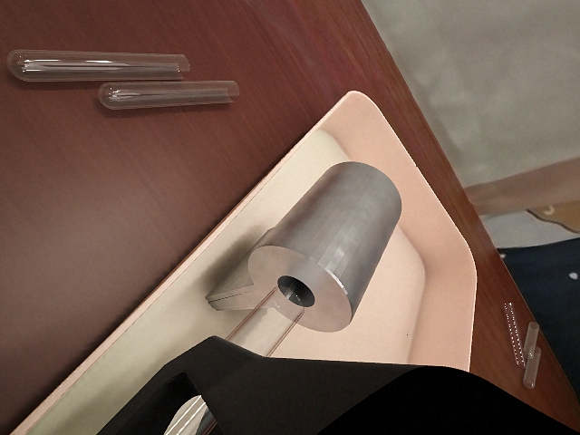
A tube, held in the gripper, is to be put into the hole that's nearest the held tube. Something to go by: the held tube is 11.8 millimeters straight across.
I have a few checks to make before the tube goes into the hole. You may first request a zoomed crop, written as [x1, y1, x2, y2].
[210, 240, 350, 380]
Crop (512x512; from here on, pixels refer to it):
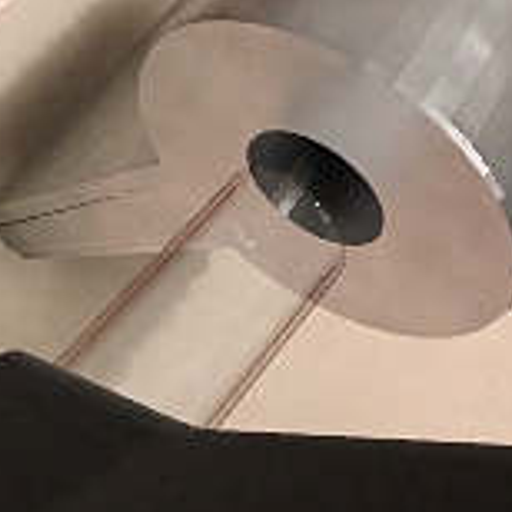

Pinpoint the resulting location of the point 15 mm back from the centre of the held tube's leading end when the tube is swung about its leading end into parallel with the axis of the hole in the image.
[183, 375]

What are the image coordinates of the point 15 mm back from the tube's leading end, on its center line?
[171, 355]

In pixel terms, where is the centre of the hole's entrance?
[313, 189]

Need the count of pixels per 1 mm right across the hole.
12.2

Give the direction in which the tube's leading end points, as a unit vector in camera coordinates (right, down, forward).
[0.56, -0.45, 0.70]

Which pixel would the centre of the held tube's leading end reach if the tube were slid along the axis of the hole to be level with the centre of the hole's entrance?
[303, 199]

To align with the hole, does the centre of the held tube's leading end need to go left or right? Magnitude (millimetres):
right, 0.2 mm

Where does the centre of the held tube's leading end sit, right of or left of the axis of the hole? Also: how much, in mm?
left, 0.2 mm

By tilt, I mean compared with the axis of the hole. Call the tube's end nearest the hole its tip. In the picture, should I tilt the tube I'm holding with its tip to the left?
Yes

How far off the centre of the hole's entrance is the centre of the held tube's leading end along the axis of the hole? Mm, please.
2.8 mm

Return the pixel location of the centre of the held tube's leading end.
[286, 224]

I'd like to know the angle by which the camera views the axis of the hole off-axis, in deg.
60 deg

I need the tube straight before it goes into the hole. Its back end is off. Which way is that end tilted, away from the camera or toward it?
Toward the camera.

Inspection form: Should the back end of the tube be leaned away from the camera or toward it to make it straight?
The back end should be leaned 5° away from the camera.

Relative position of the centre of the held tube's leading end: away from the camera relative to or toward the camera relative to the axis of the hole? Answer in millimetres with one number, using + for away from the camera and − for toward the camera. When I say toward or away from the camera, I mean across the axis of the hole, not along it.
+2.3

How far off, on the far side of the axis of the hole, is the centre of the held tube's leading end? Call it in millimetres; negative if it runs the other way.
+2.3
